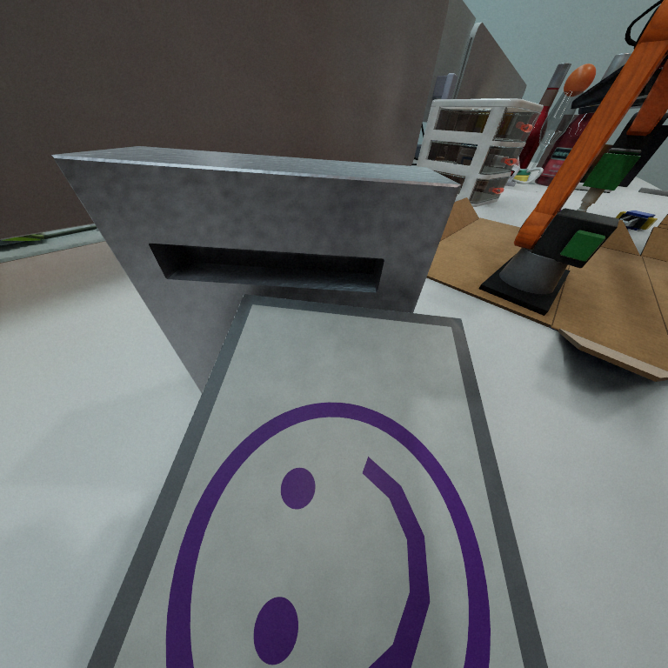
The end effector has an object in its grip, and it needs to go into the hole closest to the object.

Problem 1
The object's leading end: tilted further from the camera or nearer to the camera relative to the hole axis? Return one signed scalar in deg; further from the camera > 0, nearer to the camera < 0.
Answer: -15

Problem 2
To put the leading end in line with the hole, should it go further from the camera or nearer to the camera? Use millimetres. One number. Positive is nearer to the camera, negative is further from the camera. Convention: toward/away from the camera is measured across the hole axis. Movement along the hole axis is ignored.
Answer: 4.7

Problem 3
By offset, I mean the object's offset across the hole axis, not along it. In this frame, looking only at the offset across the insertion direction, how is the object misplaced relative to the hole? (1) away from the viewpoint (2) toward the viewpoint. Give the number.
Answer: 1

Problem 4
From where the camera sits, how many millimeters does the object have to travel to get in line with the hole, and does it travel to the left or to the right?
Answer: 24.7 mm, to the left

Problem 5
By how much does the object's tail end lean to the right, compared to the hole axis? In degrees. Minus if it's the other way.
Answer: -1

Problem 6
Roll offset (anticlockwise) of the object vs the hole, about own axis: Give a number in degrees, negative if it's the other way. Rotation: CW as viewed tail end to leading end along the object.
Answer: -1

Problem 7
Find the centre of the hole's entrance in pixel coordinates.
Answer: (270, 269)

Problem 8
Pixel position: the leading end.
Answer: (350, 314)

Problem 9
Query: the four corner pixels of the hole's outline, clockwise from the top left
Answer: (147, 243), (384, 258), (377, 292), (166, 279)

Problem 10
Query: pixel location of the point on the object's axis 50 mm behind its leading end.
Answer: (332, 548)

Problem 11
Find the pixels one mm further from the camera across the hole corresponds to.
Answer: 3.2

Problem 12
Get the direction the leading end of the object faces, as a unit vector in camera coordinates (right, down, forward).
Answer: [0.10, -0.84, 0.53]

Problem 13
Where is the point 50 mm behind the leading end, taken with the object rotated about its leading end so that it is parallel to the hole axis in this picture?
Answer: (360, 560)

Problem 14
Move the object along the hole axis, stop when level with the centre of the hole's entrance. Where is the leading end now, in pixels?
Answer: (350, 301)

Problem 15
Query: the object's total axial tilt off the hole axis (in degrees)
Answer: 15 deg
